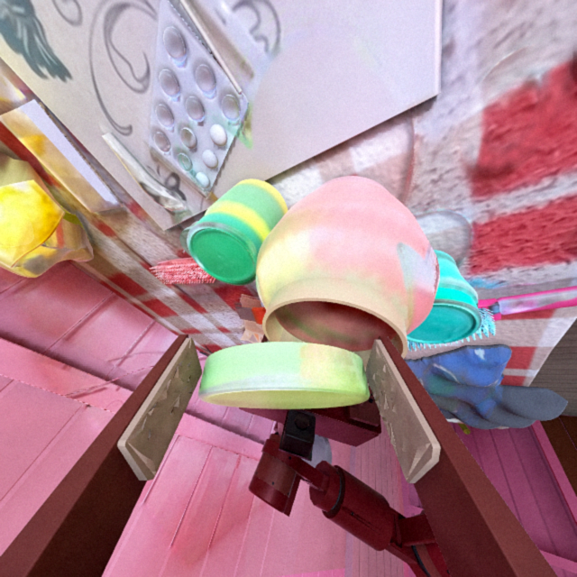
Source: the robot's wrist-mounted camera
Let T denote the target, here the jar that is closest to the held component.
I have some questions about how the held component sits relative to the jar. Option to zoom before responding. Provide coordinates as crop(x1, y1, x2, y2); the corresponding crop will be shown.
crop(200, 180, 530, 510)
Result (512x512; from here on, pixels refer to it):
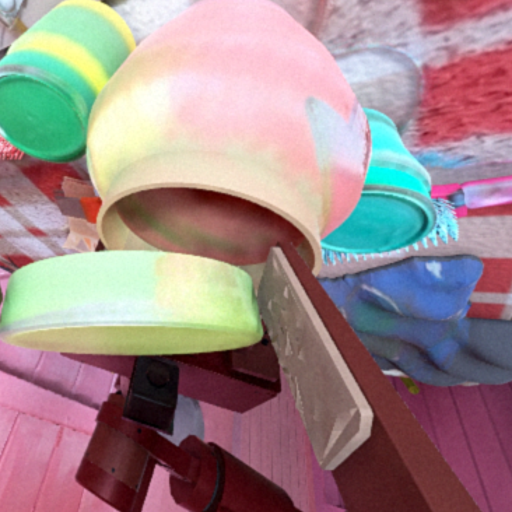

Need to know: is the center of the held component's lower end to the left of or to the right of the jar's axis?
Left

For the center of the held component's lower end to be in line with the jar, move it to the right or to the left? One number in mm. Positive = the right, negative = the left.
+20.3

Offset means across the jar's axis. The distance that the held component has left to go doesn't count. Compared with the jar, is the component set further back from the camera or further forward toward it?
Further back

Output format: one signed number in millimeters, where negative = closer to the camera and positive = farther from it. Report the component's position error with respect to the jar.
9.1

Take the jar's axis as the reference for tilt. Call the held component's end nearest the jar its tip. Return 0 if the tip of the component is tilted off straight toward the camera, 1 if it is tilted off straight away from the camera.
0

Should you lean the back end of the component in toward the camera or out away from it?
toward

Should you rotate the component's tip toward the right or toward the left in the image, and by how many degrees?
Toward the right, 15°

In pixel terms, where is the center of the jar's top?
(197, 253)

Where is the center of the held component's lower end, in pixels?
(131, 292)

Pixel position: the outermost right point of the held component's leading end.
(248, 292)

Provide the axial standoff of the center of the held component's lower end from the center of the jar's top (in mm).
16.9

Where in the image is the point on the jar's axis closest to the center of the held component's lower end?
(190, 299)

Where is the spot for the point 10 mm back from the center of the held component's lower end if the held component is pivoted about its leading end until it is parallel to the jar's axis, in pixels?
(123, 321)

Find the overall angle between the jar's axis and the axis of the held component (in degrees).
16
